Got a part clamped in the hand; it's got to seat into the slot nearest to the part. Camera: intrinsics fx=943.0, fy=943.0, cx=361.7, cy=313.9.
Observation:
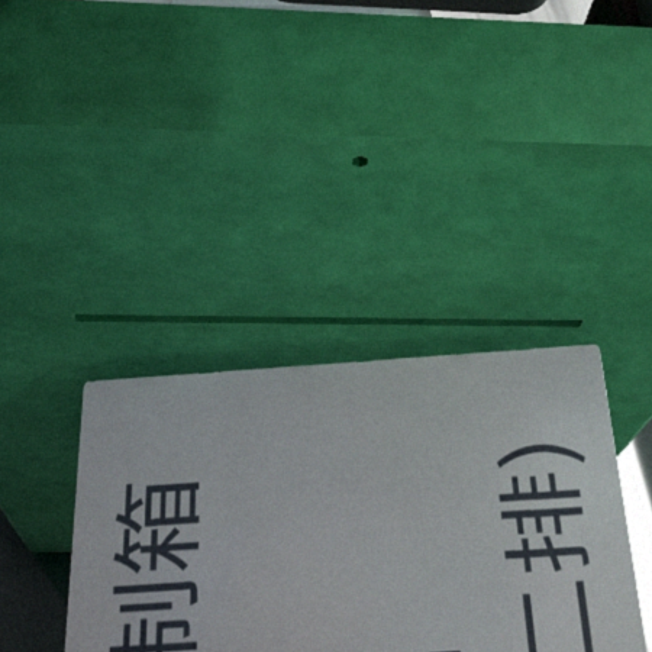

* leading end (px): (338, 362)
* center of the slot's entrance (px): (334, 320)
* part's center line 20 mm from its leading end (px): (343, 492)
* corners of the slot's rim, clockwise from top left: (71, 314), (583, 320), (579, 326), (73, 321)
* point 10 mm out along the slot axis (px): (336, 378)
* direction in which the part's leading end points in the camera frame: [-0.05, -0.92, 0.39]
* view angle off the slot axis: 60.1°
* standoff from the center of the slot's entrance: 7.3 mm
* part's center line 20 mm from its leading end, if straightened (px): (343, 487)
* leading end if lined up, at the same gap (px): (336, 362)
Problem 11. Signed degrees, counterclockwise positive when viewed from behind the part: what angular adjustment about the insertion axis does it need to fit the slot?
-10.5
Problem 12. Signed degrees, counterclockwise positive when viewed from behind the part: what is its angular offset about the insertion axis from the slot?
+10.5
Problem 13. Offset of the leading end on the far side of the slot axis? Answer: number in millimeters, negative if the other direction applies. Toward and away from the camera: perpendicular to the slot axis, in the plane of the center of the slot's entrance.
0.1
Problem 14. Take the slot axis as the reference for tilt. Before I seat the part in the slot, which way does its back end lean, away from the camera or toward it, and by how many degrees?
Away from the camera, by 7.1 degrees.
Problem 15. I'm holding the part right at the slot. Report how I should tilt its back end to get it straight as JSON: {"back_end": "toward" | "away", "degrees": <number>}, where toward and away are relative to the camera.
{"back_end": "toward", "degrees": 7.1}
